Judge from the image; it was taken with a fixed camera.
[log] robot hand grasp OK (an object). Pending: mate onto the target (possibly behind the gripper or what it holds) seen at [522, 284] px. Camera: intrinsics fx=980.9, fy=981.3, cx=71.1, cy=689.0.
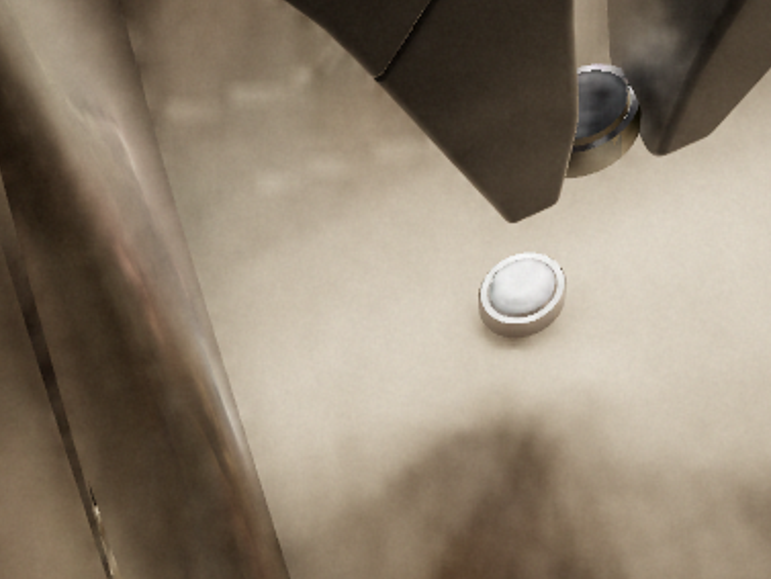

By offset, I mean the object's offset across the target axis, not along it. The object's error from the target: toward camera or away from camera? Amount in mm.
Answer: Toward camera, 0.7 mm.
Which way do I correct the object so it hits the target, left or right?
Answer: left
